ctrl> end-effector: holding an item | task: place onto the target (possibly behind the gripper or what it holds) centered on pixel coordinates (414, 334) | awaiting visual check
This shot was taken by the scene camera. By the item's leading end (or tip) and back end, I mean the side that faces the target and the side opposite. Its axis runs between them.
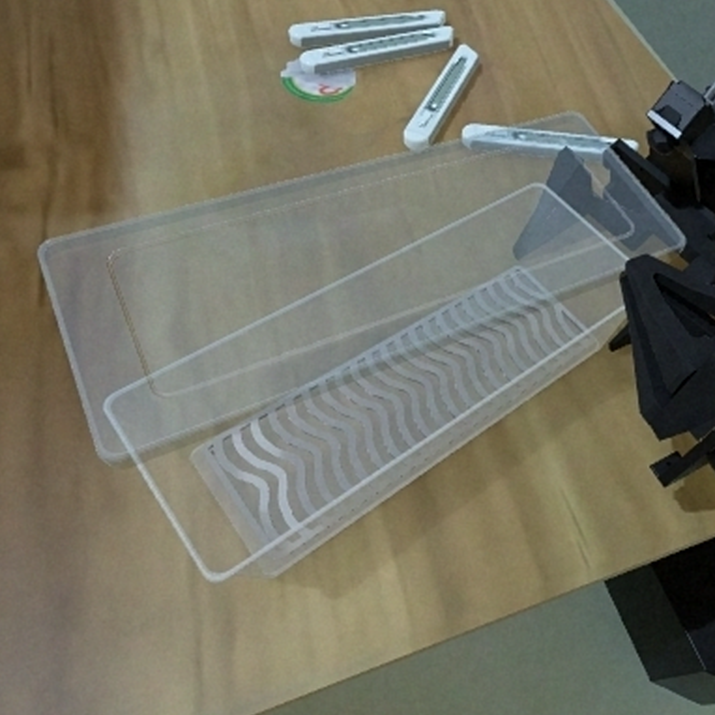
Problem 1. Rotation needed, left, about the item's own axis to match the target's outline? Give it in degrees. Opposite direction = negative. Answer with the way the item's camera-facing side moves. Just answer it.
-10
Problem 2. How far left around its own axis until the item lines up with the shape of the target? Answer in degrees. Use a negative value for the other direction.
-10
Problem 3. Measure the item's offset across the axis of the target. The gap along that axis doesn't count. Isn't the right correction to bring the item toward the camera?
Yes
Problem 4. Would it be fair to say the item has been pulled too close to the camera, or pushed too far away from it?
pushed
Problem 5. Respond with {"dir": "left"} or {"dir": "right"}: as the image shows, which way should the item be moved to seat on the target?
{"dir": "right"}
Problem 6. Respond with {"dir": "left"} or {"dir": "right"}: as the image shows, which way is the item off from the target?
{"dir": "left"}
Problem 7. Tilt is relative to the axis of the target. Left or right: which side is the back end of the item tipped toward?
Right
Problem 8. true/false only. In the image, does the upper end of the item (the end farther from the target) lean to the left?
false
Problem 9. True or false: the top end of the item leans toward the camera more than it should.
True
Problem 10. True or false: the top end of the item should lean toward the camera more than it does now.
False
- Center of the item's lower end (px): (399, 254)
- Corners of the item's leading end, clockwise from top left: (43, 255), (574, 121), (685, 254), (110, 475)
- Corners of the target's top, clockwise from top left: (96, 400), (539, 178), (661, 284), (210, 590)
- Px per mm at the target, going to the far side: 1.5
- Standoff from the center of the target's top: 38.2 mm
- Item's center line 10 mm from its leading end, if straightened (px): (398, 239)
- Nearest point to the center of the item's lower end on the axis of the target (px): (413, 287)
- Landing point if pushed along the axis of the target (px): (401, 304)
